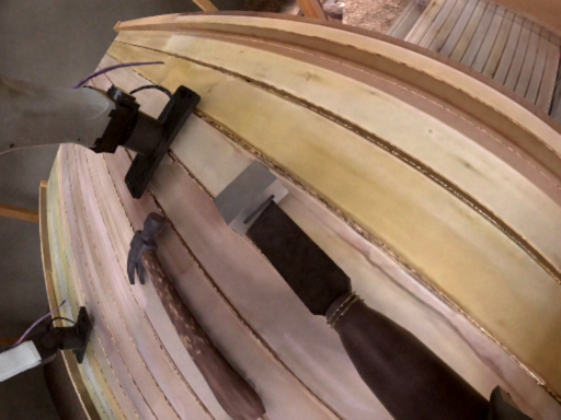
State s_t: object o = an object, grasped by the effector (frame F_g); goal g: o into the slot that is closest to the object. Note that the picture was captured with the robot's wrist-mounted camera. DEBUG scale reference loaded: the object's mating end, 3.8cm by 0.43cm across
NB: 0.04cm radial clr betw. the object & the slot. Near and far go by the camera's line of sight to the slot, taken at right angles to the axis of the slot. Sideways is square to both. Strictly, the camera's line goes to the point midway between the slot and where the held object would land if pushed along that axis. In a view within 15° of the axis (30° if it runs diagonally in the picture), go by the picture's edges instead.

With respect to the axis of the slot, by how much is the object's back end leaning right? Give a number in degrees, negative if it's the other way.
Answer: 1.1

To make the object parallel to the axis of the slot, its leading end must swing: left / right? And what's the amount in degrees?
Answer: right, 1.1°

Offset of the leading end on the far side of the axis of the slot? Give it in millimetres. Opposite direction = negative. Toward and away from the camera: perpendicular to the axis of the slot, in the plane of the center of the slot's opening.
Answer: 3

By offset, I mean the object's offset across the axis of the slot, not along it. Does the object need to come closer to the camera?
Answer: Yes.

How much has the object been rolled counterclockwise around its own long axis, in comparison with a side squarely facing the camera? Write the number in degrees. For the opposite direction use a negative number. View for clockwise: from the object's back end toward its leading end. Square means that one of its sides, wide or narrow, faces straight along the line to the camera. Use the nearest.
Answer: 12.7

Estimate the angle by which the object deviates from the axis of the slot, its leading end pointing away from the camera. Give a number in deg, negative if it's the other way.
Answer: 0.3

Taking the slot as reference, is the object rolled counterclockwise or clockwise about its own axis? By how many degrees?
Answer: counterclockwise, 8.8°

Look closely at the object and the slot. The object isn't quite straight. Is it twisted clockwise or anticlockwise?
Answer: anticlockwise
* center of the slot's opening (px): [259, 209]
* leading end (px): [259, 215]
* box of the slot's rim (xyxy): [242, 193, 275, 225]
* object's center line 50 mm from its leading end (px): [287, 247]
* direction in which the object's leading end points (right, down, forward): [-0.49, -0.47, 0.73]
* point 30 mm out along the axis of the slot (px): [274, 226]
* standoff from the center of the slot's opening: 4 mm
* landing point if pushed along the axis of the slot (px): [257, 213]
